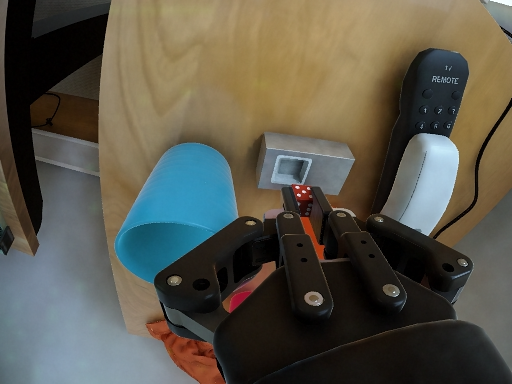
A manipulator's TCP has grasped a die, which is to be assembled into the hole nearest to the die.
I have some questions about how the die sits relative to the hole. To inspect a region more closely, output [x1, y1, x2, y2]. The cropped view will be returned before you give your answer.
[270, 140, 370, 240]
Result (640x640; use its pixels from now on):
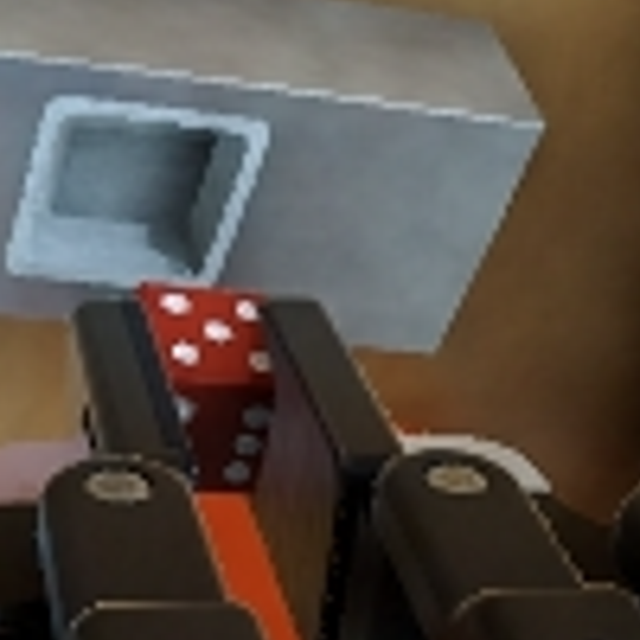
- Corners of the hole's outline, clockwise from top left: [62, 110], [253, 133], [200, 280], [21, 263]
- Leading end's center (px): [190, 340]
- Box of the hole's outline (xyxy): [21, 110, 253, 280]
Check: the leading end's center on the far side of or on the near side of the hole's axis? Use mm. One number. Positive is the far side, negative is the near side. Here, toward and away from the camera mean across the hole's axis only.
5
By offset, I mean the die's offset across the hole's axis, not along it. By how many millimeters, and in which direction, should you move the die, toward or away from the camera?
5 mm toward the camera
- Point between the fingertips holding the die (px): [189, 390]
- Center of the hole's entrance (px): [135, 199]
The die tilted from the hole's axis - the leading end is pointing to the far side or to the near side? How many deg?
4° to the far side
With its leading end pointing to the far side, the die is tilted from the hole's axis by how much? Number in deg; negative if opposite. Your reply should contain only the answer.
4
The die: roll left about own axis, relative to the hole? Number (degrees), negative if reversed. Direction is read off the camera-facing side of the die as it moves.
2
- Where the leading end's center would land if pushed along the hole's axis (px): [163, 230]
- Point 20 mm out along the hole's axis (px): [164, 323]
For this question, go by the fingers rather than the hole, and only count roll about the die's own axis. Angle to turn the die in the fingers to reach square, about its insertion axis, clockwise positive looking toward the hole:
-7°
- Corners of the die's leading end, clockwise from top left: [134, 275], [279, 291], [242, 401], [105, 388]
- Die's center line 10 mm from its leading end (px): [203, 405]
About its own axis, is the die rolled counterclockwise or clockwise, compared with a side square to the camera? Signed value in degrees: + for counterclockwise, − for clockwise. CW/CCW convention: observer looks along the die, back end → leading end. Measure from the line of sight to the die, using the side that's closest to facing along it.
-22
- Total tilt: 5°
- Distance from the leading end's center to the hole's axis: 6 mm
